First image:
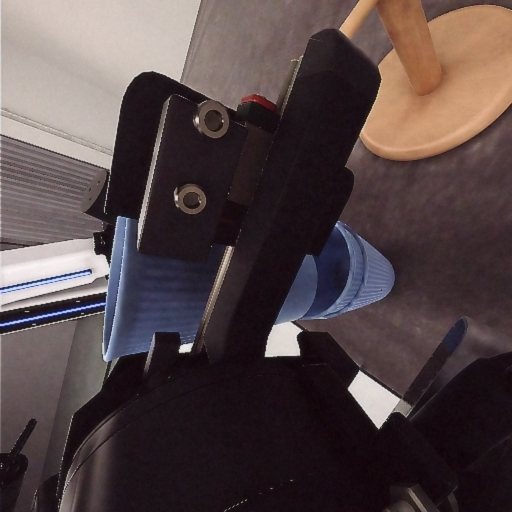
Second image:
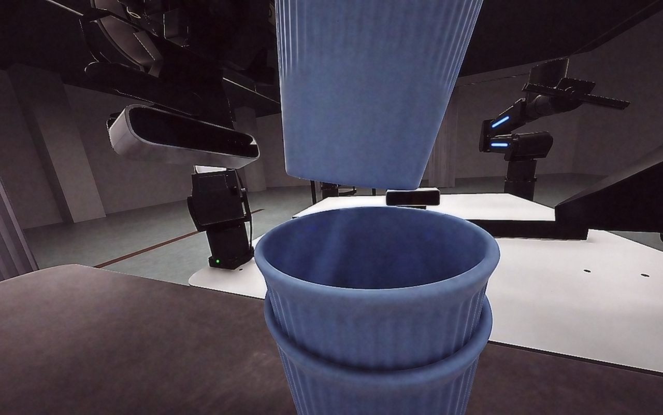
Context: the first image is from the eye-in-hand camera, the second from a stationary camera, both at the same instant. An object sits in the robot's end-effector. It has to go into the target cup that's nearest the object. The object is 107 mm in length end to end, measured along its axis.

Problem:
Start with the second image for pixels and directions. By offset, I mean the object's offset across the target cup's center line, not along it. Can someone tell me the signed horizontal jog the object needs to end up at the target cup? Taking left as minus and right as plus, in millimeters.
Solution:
+4.7 mm
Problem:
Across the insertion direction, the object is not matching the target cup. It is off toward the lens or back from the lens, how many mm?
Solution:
Back from the lens, 12.5 mm.
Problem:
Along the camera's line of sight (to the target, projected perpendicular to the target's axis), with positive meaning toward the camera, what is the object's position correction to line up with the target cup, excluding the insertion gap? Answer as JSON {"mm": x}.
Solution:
{"mm": 12.5}
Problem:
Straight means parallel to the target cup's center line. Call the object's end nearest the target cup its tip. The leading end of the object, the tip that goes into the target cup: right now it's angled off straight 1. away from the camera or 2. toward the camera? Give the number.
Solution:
2
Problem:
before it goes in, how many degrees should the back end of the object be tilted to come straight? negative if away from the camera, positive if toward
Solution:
+2°
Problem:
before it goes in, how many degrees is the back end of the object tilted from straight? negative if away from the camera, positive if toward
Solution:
-2°
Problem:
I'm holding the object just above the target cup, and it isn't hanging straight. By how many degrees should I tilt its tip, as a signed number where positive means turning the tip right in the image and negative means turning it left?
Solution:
11°
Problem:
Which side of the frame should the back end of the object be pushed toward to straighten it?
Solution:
Left
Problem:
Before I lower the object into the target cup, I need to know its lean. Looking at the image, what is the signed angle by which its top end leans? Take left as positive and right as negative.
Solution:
-11°
